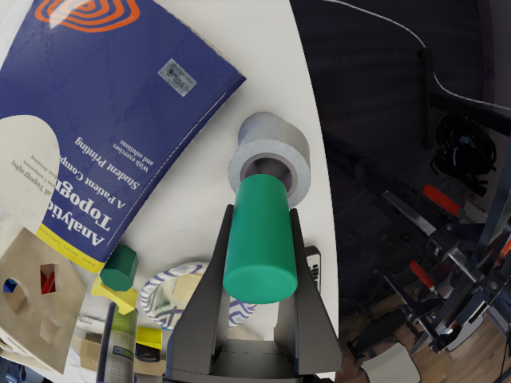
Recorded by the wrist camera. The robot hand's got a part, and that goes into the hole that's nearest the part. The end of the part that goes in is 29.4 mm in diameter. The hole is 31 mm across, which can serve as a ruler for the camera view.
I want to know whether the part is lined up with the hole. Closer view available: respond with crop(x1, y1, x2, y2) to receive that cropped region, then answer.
crop(160, 90, 370, 300)
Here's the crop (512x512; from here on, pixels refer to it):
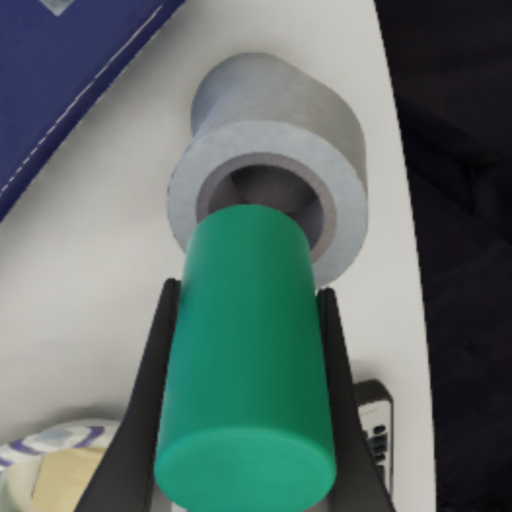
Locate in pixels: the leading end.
(248, 255)
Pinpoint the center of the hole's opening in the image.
(265, 218)
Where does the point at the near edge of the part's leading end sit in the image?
(262, 203)
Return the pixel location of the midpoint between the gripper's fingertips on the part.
(254, 294)
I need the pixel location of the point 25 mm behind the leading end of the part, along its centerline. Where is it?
(247, 328)
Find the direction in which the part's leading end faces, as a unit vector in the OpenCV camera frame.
[0.02, -0.57, 0.82]
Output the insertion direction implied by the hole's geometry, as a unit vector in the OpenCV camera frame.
[0.18, -0.54, 0.82]
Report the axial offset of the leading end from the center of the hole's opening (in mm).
18.0
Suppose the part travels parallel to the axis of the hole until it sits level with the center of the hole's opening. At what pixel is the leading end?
(259, 217)
